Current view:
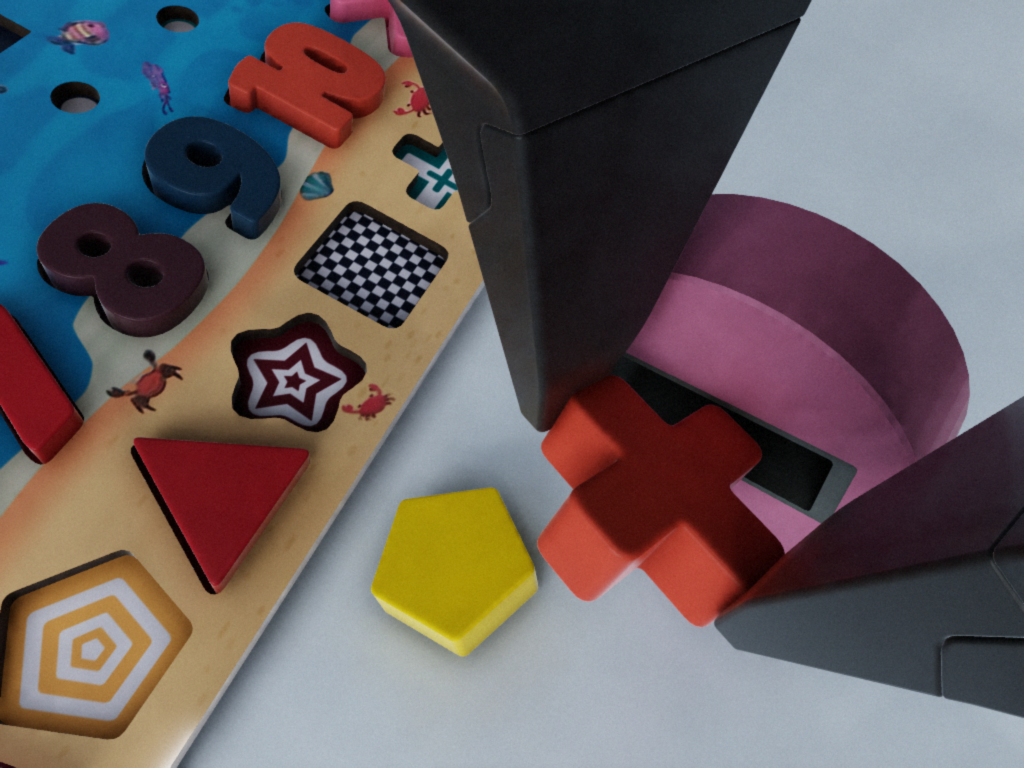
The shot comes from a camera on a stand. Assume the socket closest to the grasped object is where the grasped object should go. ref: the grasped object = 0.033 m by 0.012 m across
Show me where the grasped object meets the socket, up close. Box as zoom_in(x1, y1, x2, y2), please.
zoom_in(414, 158, 1024, 768)
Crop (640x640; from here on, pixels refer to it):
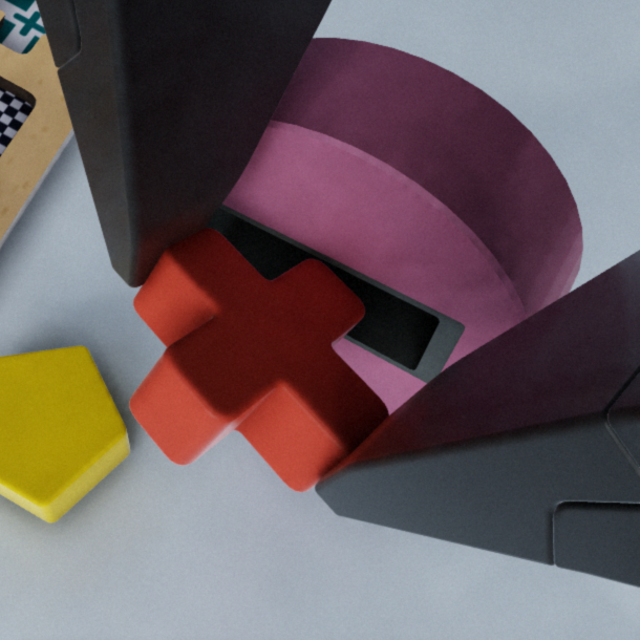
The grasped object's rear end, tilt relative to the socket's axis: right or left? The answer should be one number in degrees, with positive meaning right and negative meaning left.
-12
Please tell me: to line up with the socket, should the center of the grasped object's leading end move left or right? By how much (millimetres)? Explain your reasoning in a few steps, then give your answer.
Leading end at [320, 305], socket at [308, 285]
Gap along the axis ≈ 3.8 mm
Pushed straight in, it lands at [333, 286]
Its miss has a component of 20.9 px right
Scale that way ≈ 7.11 px/mm
Offset = 20.9 / 7.11 = 2.9 mm
Final answer: 2.9 mm left
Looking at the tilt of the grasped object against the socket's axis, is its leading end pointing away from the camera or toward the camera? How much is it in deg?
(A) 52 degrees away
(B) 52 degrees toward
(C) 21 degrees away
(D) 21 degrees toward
C
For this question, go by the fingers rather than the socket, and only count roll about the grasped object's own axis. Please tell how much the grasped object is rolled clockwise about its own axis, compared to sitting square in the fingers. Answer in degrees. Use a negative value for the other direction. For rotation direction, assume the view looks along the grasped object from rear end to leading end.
+1
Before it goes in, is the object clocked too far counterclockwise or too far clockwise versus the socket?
clockwise
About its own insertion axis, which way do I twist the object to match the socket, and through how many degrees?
Counterclockwise, through 15 degrees.
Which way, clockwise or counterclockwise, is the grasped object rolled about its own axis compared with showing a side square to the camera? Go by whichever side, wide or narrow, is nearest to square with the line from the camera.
Counterclockwise
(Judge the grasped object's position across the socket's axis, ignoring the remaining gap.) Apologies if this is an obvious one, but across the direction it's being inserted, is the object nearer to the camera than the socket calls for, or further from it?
nearer
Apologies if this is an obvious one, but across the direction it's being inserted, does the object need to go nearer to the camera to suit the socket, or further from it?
further
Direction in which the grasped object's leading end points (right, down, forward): [0.71, -0.32, 0.63]
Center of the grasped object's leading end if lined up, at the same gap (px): [295, 303]
